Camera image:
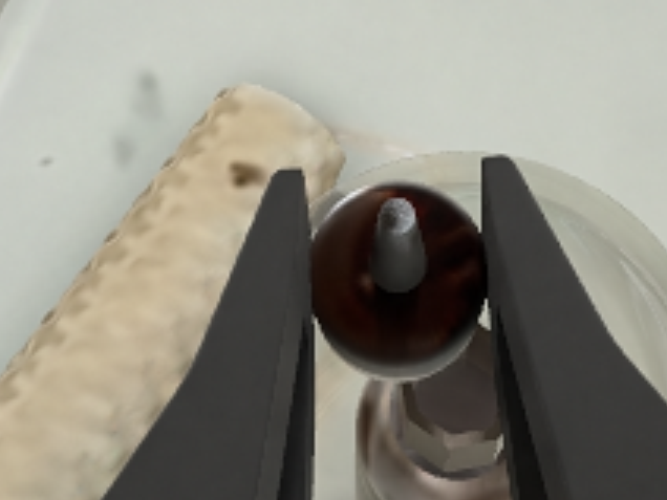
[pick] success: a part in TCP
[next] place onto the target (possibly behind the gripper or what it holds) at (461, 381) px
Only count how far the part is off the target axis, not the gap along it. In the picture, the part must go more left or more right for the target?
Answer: More right
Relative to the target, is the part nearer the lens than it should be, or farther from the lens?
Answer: Farther
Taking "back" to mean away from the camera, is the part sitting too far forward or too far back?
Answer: too far back
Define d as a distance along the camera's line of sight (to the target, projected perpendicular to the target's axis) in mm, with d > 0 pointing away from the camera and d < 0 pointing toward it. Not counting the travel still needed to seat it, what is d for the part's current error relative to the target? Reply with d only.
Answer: 5.7
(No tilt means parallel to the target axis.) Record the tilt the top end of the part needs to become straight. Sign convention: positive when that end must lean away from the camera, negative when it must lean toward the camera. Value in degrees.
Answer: 12°
